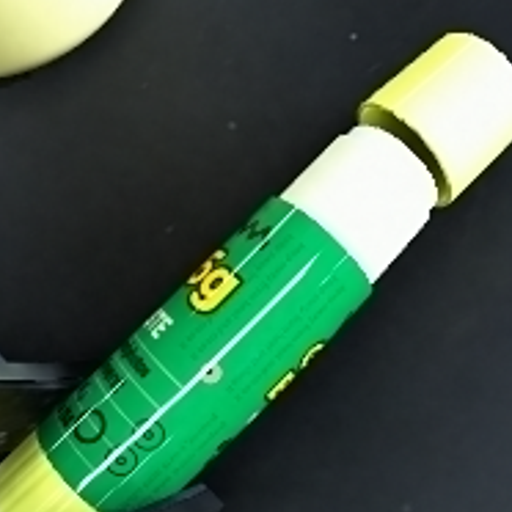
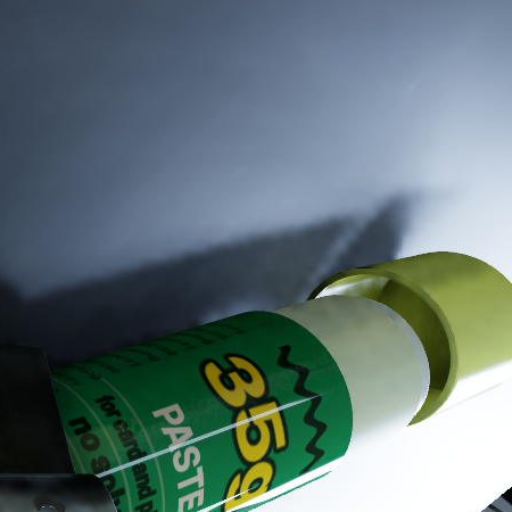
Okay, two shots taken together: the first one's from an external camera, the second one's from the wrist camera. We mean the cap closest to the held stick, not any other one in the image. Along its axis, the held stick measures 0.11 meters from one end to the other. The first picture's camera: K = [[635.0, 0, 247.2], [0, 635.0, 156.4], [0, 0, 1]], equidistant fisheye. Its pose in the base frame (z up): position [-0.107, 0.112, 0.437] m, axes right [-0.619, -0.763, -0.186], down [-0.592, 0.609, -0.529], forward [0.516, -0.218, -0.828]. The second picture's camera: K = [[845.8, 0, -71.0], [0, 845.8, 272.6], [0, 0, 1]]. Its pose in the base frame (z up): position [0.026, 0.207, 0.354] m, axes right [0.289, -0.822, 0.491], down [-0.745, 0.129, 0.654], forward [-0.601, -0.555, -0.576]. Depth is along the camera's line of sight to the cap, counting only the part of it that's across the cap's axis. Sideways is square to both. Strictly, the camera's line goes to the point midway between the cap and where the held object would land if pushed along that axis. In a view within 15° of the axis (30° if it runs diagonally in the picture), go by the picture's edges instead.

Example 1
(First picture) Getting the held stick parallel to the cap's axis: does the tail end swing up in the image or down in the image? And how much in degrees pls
Up, 6°
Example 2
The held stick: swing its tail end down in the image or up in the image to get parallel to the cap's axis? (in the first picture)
Up
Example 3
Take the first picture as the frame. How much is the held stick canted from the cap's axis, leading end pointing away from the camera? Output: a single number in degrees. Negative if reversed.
1
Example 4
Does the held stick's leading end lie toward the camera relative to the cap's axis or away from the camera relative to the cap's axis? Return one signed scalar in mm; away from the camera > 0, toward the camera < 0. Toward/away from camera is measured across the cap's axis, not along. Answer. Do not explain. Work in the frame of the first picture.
-1.9
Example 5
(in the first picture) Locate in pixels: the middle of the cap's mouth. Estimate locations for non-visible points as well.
[402, 156]
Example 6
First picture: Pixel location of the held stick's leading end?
[394, 165]
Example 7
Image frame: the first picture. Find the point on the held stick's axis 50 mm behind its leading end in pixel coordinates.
[238, 331]
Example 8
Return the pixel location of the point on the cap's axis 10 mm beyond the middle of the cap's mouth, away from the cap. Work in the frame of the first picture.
[371, 183]
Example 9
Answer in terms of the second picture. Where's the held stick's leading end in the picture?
[363, 362]
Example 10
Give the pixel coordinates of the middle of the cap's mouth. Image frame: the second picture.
[370, 348]
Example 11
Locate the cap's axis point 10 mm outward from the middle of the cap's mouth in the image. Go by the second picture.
[340, 358]
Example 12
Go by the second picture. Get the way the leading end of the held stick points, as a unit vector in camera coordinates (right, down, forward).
[0.86, -0.18, 0.48]
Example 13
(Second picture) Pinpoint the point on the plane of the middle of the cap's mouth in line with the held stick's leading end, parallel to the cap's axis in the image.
[374, 358]
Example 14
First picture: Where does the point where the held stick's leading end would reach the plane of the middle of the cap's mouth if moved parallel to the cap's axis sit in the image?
[405, 155]
